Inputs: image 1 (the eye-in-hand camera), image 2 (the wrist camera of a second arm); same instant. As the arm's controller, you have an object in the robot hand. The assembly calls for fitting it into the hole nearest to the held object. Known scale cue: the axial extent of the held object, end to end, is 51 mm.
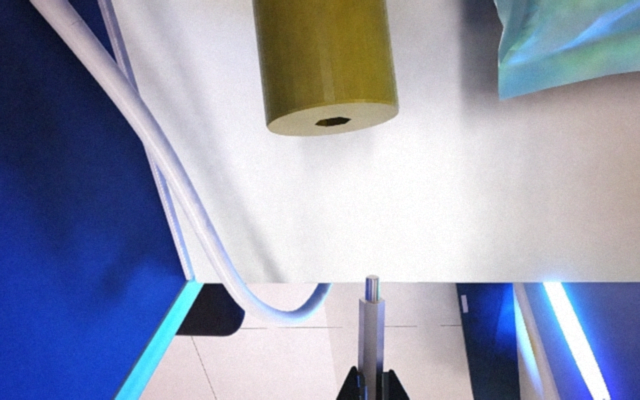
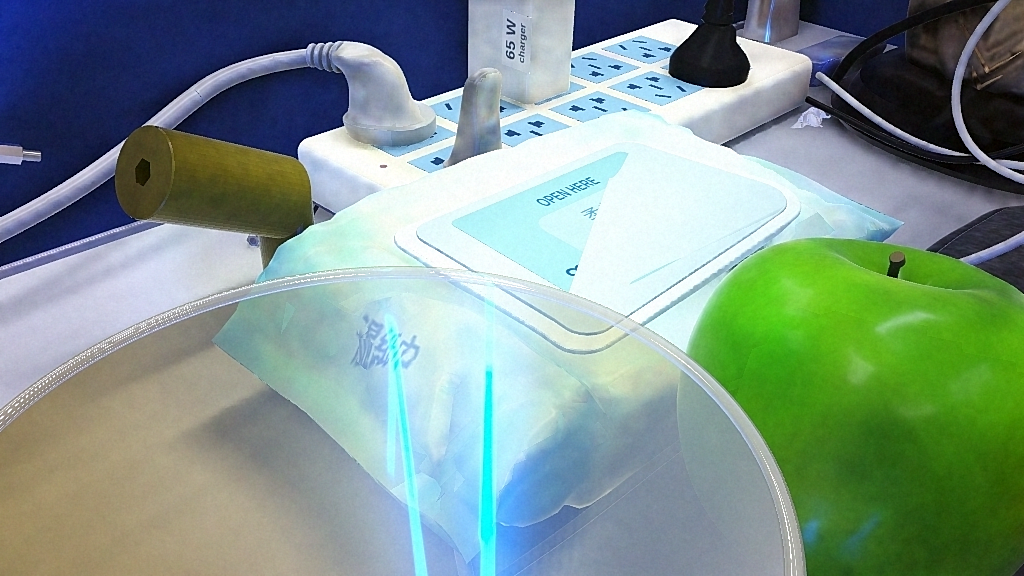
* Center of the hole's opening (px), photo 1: x=332, y=122
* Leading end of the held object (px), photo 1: x=372, y=276
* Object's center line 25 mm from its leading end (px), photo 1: x=370, y=386
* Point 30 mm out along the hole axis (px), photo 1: x=349, y=258
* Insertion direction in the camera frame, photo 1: [-0.12, -0.99, 0.03]
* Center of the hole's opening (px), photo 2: x=142, y=172
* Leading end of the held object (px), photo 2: x=40, y=156
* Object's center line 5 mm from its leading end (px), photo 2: x=20, y=154
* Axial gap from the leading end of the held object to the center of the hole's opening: 34.3 mm
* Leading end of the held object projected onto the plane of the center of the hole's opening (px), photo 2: x=151, y=175
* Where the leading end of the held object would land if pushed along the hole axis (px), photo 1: x=353, y=118
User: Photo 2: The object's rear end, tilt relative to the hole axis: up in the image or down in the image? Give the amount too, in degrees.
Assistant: Down, 5 degrees
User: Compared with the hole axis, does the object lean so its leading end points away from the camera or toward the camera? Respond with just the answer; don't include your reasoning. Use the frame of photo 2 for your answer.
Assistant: Toward
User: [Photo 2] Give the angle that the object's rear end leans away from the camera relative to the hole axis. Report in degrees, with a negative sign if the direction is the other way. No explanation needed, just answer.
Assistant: 10
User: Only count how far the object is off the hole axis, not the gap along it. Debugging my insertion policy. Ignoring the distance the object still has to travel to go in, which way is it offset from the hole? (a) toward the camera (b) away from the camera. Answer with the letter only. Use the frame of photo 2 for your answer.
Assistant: a
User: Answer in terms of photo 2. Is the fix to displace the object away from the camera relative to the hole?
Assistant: Yes
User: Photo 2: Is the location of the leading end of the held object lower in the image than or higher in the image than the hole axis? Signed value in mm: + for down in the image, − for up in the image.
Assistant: 0.6
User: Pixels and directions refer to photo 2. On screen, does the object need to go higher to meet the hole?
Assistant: Yes
